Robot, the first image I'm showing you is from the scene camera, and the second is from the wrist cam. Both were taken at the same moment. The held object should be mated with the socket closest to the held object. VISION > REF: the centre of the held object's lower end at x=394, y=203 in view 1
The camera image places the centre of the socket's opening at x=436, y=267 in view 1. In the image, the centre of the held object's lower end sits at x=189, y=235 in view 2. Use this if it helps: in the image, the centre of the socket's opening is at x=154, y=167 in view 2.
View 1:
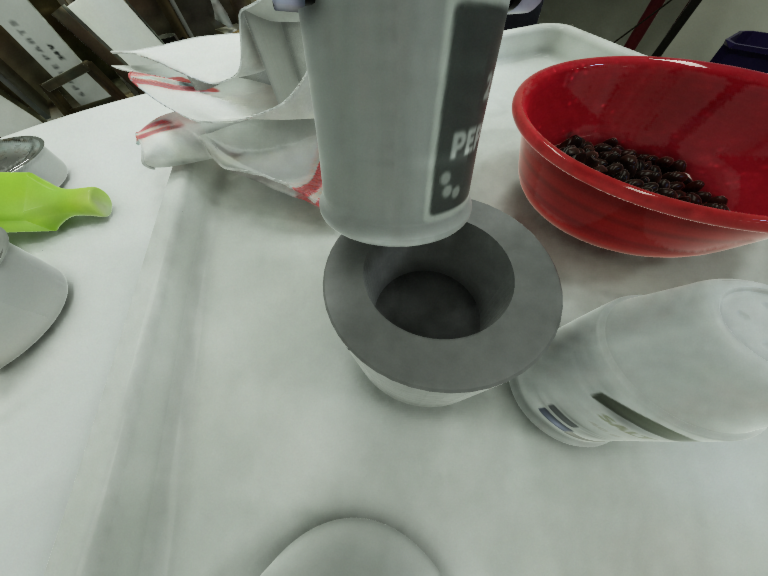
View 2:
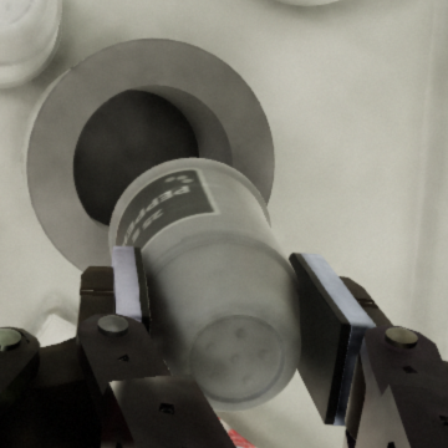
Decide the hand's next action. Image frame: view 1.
Tilt the held object's rear end 13° toward the viewer, pivoting on its leading end. Shift the held object 15.1 mm to the right and 13.3 mm toward the viewer. Then guide it straight in.
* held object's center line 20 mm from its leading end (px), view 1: x=397, y=129
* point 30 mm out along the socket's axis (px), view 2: x=178, y=174
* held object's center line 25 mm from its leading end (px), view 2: x=201, y=268
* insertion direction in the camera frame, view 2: [-0.14, -0.11, 0.98]
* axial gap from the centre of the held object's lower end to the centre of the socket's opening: 14.8 mm
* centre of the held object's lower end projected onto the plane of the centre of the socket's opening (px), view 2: x=176, y=227
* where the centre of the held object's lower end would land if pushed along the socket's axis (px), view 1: x=395, y=236
